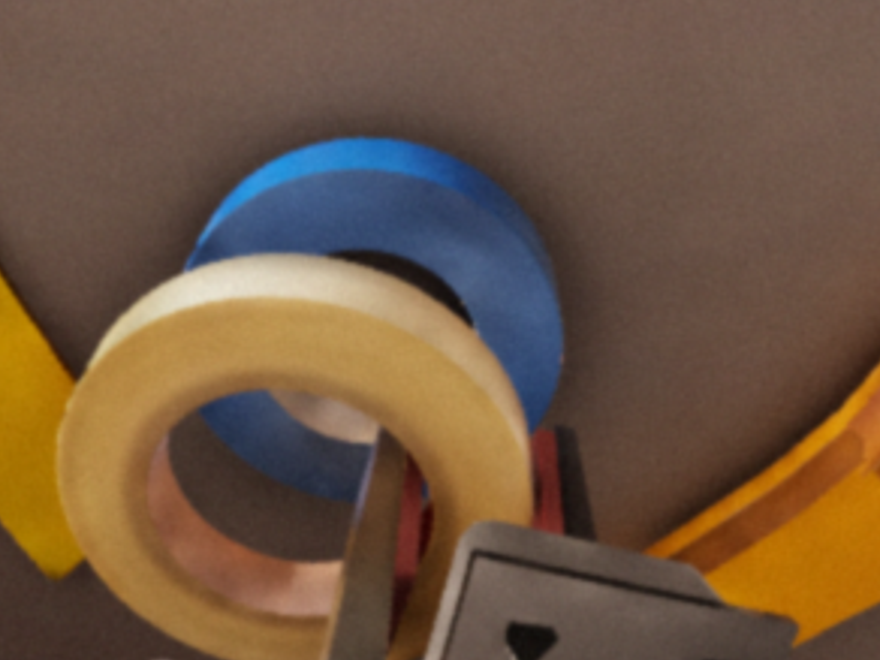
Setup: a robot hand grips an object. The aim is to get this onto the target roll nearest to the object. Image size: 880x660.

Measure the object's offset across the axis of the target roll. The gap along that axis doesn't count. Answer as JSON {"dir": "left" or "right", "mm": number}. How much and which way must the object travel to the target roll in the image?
{"dir": "right", "mm": 7.2}
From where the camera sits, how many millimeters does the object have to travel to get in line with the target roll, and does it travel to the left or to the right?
7.2 mm, to the right
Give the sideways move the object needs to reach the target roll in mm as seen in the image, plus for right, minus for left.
+7.2 mm
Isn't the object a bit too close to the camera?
No
